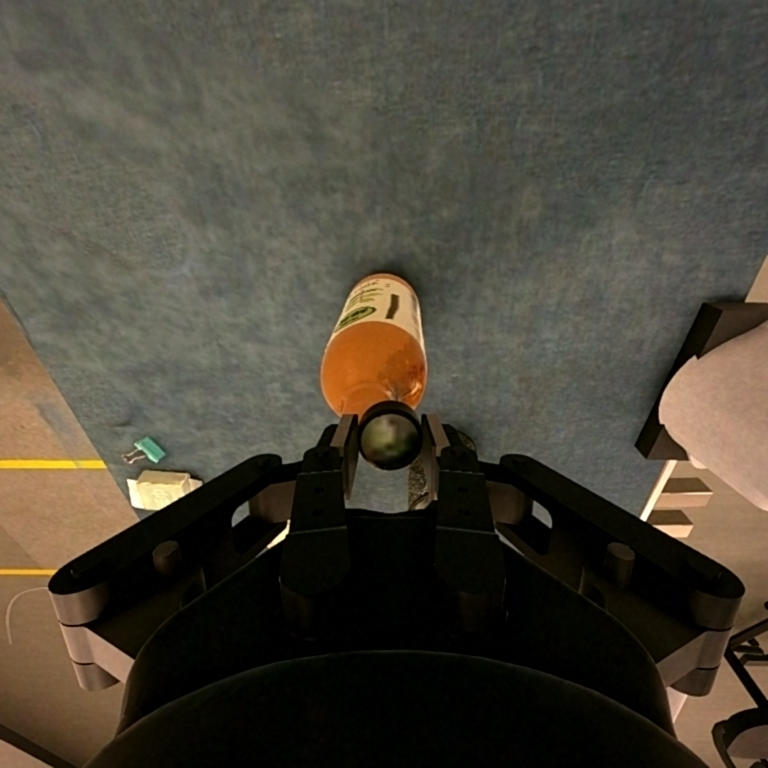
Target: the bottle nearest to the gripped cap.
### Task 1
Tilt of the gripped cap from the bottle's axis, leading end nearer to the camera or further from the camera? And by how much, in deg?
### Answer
Further, 16 degrees
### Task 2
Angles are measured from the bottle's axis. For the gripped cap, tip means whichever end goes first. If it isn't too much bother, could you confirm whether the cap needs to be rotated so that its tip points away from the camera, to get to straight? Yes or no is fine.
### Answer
No
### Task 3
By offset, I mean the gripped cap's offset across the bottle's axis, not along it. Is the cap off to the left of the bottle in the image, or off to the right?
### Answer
It's off to the right.
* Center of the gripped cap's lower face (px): (389, 429)
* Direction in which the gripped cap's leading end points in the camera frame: [0.03, -0.24, 0.97]
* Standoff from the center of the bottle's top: 5 mm
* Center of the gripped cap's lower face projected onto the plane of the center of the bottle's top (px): (390, 423)
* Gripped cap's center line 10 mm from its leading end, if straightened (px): (389, 442)
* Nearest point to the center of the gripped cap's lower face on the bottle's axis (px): (366, 428)
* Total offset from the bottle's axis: 11 mm
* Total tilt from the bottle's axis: 16 degrees
